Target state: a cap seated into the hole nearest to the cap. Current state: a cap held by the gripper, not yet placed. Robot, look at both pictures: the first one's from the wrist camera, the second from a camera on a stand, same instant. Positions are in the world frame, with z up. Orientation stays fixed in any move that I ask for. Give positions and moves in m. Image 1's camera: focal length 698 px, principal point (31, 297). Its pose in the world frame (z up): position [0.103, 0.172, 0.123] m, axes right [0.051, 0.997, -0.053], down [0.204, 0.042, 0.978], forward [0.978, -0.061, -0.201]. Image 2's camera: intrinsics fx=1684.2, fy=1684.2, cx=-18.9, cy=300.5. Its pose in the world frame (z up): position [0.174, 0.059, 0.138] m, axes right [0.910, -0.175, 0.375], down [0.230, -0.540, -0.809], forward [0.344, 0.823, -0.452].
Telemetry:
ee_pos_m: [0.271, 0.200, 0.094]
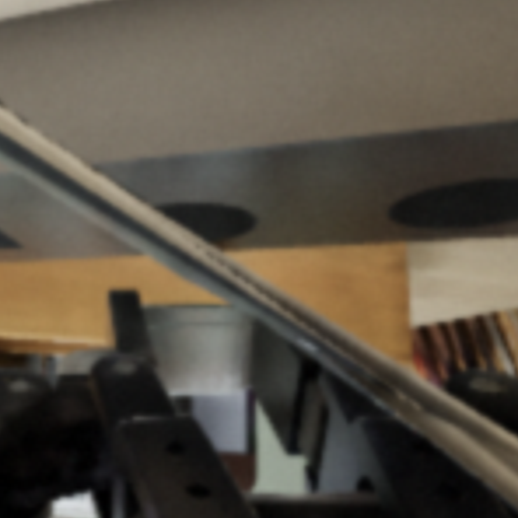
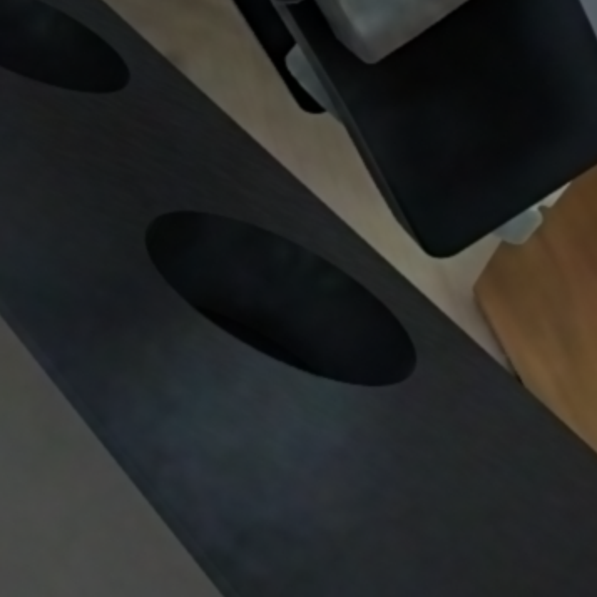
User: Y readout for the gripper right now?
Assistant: 0.200 m

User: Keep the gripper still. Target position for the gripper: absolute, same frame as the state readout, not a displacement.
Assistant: [0.271, 0.200, 0.094]
